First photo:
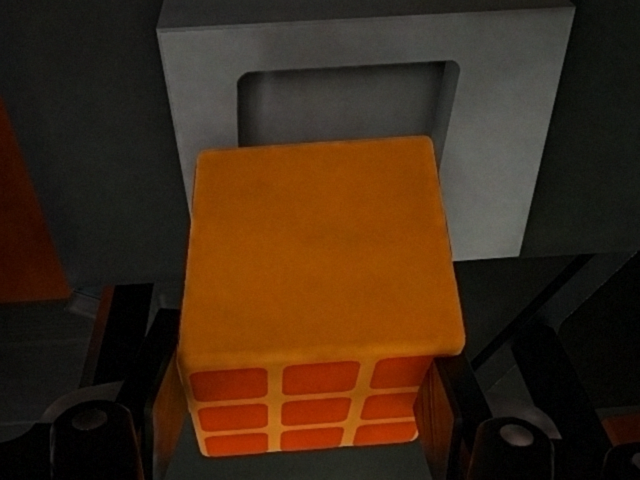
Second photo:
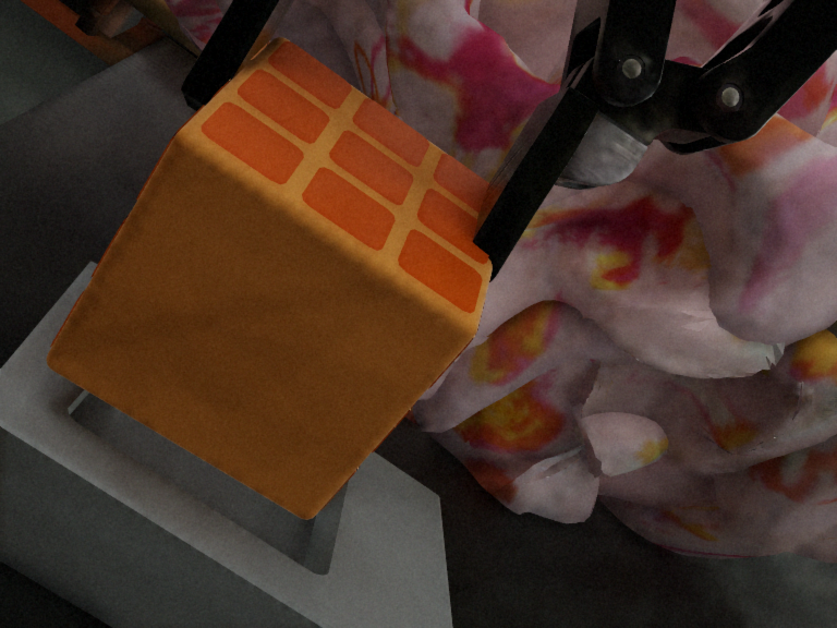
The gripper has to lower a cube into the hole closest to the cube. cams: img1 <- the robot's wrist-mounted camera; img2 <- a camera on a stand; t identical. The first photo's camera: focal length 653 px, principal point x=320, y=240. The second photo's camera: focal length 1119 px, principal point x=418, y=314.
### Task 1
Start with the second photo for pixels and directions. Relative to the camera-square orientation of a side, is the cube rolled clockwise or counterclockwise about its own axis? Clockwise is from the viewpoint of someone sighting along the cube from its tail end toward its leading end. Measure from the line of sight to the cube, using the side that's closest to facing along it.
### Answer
Counterclockwise

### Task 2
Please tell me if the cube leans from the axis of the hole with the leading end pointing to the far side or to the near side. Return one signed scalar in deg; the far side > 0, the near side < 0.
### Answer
15

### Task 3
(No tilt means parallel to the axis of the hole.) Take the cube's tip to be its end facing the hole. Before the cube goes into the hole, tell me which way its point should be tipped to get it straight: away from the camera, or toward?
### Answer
Toward

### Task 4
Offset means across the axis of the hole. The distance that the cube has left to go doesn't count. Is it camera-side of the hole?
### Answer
Yes.

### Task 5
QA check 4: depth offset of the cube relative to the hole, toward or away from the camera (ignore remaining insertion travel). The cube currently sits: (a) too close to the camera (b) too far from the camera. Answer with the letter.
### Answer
a

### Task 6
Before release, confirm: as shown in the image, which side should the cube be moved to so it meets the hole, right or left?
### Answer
Right

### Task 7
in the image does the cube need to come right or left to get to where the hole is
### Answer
right
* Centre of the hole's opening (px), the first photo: x=341, y=160
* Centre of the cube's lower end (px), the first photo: x=309, y=209
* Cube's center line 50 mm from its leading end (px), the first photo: x=322, y=382
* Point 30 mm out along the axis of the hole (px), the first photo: x=355, y=225
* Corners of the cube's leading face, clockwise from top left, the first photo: x=182, y=147, x=428, y=131, x=408, y=258, x=216, y=271
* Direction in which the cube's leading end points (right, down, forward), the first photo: [-0.07, -0.81, 0.59]
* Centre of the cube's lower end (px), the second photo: x=224, y=371
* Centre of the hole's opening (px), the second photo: x=229, y=439
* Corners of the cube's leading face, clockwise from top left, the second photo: x=139, y=227, x=364, y=371, x=322, y=537, x=42, y=371
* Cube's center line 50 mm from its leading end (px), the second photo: x=364, y=194
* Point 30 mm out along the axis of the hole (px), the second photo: x=313, y=332
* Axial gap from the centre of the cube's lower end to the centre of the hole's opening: 14.6 mm
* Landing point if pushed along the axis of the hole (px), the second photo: x=183, y=424
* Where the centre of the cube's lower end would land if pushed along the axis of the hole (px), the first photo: x=305, y=179
